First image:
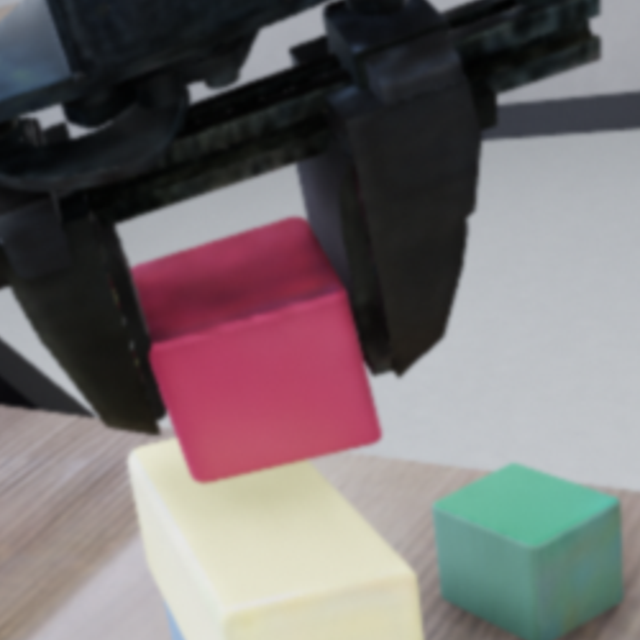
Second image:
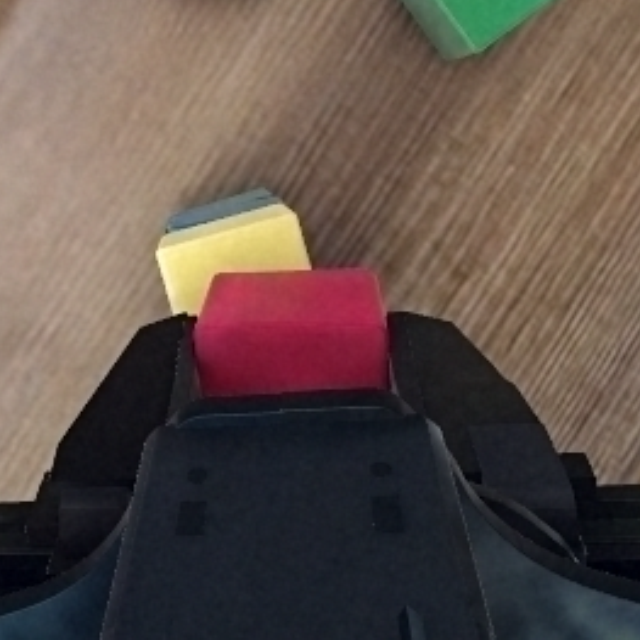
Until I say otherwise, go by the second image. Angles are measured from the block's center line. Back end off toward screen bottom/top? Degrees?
Toward screen bottom, 9.8°
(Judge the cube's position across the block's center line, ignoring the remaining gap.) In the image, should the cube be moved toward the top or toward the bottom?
Bottom
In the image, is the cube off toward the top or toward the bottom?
Top
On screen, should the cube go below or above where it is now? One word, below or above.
below
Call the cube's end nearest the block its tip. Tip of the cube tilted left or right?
Right
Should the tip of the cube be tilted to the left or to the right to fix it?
The tip should be tilted to the left.
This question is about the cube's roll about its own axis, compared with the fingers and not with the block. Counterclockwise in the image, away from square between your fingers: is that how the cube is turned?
No
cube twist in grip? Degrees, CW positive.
+2.3°
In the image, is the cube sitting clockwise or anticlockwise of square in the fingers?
clockwise
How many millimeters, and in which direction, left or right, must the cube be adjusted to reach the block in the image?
5.5 mm, left
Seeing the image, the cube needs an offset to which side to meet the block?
The left
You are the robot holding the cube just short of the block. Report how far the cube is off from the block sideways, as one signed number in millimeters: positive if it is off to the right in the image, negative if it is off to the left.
+5.5 mm
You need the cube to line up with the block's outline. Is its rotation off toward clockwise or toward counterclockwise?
It's off toward clockwise.
